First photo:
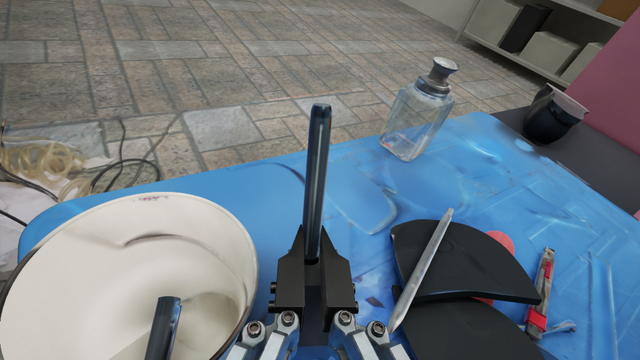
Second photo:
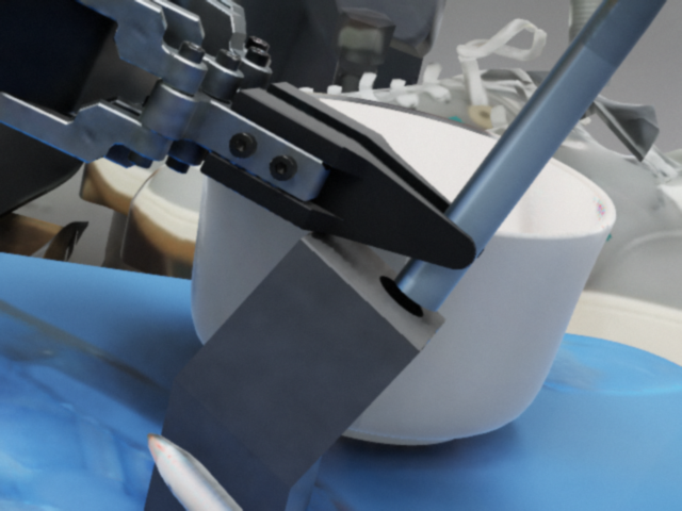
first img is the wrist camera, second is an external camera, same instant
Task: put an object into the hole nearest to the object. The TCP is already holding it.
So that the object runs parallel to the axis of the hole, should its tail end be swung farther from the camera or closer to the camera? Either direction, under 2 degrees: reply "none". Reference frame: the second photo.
none
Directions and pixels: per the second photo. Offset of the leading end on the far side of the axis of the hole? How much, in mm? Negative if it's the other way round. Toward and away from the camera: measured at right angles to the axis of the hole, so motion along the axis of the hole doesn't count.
-1
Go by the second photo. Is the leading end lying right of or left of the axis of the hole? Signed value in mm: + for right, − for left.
+2
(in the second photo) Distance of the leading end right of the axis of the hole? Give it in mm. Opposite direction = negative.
+2
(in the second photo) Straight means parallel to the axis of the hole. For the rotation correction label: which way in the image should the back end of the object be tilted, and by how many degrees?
Right, 6°
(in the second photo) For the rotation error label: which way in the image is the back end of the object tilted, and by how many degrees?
Left, 6°
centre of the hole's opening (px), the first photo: (308,259)
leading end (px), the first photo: (309,253)
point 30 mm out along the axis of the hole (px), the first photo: (312,214)
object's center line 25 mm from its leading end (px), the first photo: (312,218)
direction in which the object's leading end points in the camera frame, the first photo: [-0.08, 0.90, 0.42]
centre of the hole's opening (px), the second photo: (401,296)
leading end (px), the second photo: (416,294)
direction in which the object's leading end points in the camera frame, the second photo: [-0.57, 0.78, 0.25]
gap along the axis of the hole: 3 mm
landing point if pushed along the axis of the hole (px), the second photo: (408,303)
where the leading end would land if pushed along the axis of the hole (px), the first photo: (309,257)
